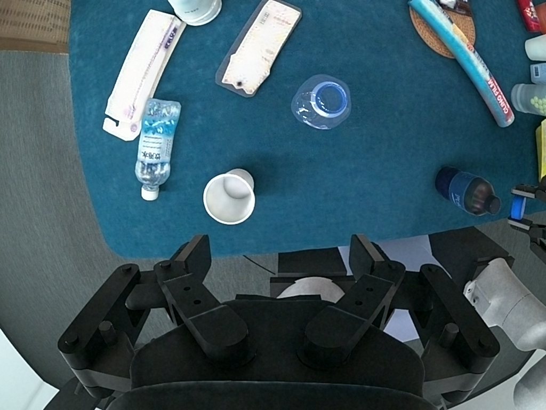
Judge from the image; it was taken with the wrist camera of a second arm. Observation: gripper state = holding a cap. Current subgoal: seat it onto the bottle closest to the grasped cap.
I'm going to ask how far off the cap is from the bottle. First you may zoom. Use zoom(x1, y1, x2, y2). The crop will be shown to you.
zoom(446, 130, 546, 230)
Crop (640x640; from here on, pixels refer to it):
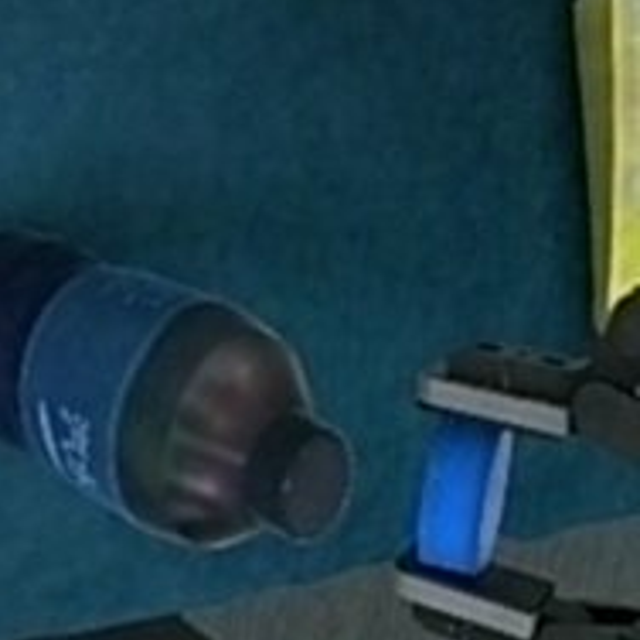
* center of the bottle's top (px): (320, 488)
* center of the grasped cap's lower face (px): (438, 482)
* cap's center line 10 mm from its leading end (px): (476, 492)
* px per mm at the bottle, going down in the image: 4.3
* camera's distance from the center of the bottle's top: 41.8 cm
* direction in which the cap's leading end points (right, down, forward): [-0.38, -0.21, 0.90]
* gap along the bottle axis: 0.036 m
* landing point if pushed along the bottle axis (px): (334, 427)

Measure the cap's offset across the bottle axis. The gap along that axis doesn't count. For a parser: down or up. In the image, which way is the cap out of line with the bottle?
up

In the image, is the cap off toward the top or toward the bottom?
Top

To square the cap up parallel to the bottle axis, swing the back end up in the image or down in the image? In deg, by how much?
down, 12°

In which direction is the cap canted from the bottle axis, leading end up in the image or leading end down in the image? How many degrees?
down, 12°

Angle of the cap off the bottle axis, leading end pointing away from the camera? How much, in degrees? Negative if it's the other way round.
-22

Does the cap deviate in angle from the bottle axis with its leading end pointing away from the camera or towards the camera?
towards
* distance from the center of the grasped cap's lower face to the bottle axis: 0.015 m
